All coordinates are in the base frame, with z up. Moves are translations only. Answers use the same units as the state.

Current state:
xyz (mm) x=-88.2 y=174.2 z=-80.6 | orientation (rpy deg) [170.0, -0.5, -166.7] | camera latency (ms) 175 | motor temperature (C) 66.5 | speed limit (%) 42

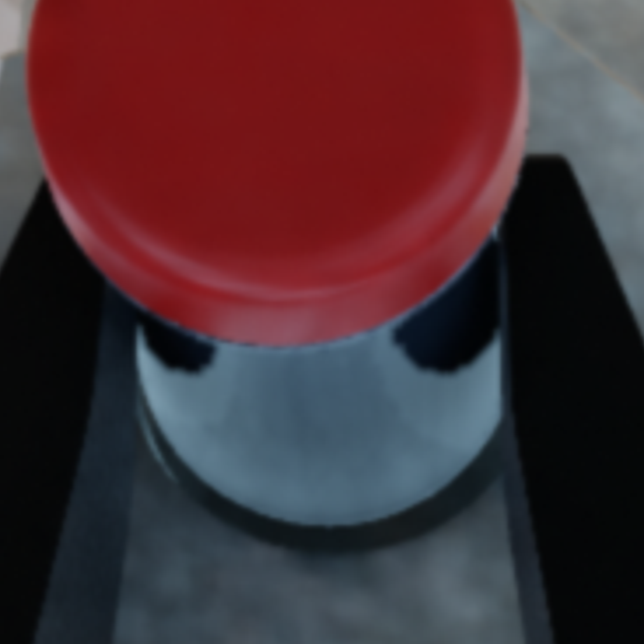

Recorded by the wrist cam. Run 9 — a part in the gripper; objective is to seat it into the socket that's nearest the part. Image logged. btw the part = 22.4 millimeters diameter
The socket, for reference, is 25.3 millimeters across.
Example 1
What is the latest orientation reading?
[170.0, -0.5, -166.7]
